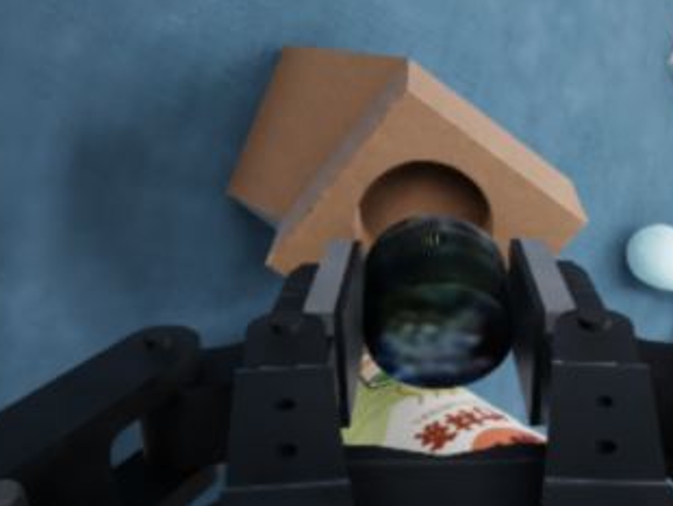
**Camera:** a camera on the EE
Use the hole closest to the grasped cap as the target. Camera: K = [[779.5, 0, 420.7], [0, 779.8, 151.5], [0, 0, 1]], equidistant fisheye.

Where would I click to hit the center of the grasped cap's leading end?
(435, 270)

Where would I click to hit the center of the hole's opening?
(424, 226)

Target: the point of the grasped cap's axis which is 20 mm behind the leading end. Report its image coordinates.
(439, 341)

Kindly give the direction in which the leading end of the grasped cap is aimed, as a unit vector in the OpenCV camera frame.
[-0.03, -0.55, 0.83]

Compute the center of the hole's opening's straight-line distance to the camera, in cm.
18.8 cm

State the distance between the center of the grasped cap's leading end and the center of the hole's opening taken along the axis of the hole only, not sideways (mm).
26.9 mm

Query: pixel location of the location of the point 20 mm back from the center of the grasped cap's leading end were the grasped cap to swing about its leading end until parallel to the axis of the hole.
(436, 324)

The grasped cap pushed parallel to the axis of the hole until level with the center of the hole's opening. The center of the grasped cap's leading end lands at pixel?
(433, 213)

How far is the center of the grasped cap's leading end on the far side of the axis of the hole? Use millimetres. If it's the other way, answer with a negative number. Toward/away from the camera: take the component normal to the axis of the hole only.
-3.6

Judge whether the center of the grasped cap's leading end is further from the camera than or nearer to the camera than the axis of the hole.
Nearer

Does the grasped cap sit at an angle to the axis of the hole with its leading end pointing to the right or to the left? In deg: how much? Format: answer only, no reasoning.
Left, 1°

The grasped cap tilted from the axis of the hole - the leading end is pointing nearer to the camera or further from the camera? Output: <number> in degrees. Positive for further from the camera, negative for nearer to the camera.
-12

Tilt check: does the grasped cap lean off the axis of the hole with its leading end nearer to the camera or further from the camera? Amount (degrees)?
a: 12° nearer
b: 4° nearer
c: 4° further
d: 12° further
a

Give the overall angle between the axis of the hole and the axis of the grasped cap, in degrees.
12°
